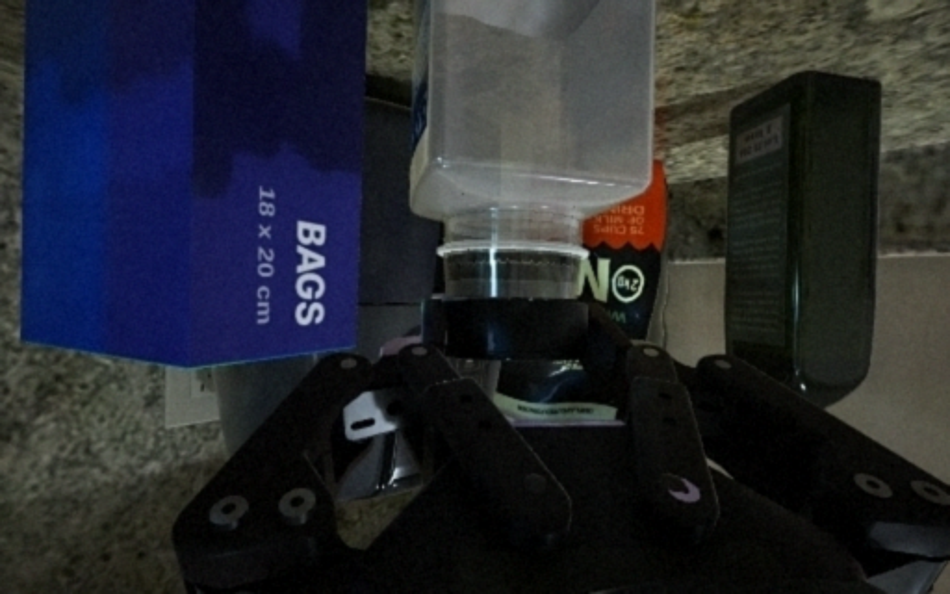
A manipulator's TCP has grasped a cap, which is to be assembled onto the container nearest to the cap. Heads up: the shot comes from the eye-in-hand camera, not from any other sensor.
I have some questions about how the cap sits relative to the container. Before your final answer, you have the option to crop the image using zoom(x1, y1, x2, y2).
zoom(360, 230, 590, 460)
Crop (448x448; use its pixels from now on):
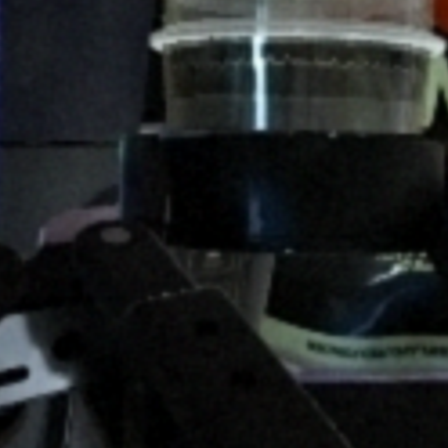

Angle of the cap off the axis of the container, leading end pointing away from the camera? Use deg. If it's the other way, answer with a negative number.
+3

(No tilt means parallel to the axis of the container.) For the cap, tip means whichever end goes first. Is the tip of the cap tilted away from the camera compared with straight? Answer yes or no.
yes

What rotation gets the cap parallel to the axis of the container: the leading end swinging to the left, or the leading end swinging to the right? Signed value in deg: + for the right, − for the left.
+1

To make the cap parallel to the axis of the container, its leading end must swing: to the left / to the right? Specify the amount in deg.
right, 1°
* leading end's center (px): (296, 142)
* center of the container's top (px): (293, 131)
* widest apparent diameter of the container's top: 257 px
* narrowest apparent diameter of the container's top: 3 px
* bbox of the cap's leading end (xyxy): [154, 134, 442, 149]
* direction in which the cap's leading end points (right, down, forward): [0.02, -1.00, 0.06]
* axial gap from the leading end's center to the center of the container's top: 2.3 mm
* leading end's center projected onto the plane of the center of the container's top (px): (297, 131)
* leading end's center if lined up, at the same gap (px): (293, 142)
